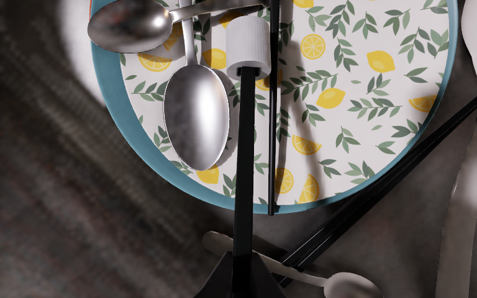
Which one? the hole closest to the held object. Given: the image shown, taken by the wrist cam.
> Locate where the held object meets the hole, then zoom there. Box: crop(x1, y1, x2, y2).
crop(200, 20, 300, 120)
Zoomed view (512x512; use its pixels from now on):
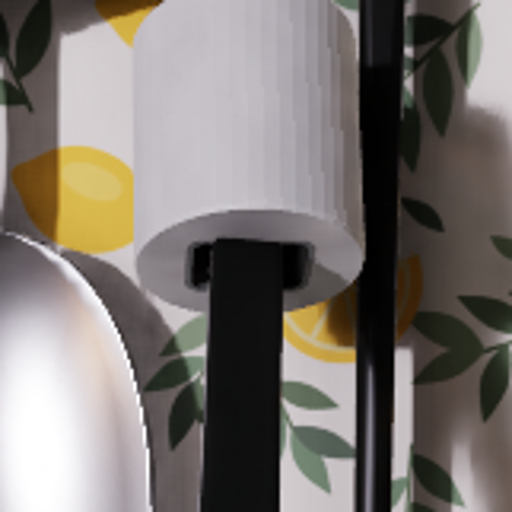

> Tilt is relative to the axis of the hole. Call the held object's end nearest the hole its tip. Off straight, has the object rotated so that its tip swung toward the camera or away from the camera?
Away from the camera

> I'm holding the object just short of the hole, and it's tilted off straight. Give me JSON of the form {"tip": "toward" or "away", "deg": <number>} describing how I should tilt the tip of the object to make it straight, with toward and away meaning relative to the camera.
{"tip": "toward", "deg": 14}

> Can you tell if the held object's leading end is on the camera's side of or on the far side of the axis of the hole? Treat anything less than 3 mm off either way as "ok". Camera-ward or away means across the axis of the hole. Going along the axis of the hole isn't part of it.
Camera's side

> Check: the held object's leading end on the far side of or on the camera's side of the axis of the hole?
Camera's side

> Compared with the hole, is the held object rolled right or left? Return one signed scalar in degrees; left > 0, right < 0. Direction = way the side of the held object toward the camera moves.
-2

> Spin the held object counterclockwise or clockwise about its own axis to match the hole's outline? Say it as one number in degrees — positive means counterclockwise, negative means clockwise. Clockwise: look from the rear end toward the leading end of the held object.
2

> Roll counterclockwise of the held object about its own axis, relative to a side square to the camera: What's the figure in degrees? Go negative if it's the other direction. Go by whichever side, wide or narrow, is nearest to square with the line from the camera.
-5

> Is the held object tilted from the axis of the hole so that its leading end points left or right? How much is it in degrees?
Right, 3°

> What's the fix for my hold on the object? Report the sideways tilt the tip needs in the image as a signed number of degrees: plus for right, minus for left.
-3°

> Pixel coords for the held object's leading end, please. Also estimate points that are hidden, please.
(246, 253)

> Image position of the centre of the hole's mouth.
(249, 266)

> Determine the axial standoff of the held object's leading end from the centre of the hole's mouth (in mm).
1 mm

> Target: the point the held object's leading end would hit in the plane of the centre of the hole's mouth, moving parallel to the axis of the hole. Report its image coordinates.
(246, 246)

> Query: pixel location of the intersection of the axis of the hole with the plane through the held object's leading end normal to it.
(249, 273)

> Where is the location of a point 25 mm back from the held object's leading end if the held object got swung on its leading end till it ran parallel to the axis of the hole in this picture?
(252, 498)

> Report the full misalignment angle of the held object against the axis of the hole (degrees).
14°
